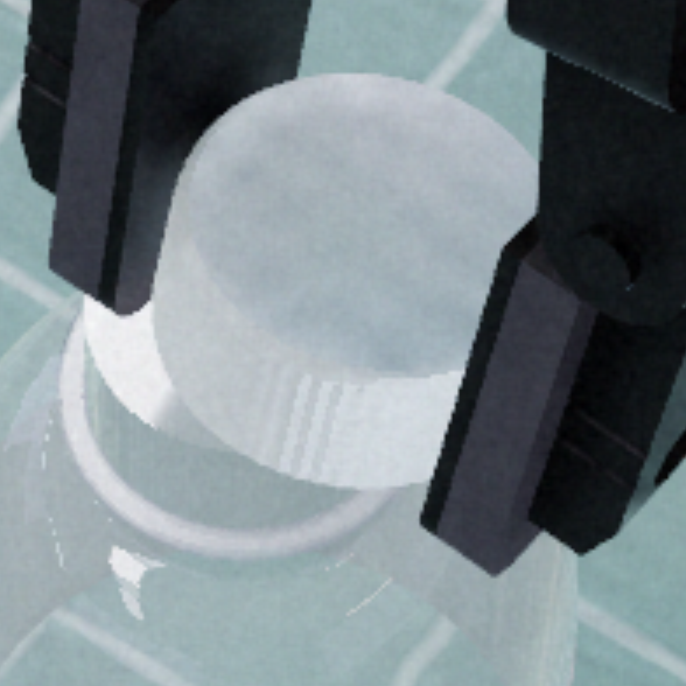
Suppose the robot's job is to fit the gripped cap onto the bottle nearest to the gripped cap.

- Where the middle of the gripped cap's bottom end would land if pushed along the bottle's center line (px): x=344, y=358
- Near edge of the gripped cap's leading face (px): x=347, y=490

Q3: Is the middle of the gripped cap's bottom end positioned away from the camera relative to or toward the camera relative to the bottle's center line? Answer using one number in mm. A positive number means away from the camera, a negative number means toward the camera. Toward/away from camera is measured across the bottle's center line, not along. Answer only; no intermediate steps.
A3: -4.6

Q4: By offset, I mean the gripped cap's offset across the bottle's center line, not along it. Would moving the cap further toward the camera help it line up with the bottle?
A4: No

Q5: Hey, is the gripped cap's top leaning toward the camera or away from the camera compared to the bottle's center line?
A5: Away

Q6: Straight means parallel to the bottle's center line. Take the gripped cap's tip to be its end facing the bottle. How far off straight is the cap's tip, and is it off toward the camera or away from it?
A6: 8°, toward the camera
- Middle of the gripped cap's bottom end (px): x=345, y=328
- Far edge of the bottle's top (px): x=249, y=163
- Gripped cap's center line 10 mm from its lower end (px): x=365, y=249

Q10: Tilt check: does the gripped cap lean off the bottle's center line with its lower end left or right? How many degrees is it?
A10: Left, 7°

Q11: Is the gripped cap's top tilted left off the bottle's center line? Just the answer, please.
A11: No
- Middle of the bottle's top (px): x=245, y=305
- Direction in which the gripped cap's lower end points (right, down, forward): [-0.10, 0.58, 0.81]
